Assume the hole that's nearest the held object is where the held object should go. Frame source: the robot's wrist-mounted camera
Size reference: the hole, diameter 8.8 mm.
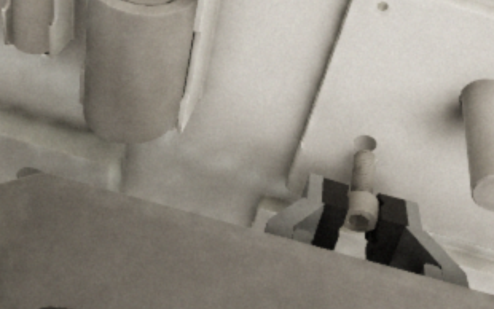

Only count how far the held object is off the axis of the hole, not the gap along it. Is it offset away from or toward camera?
Away
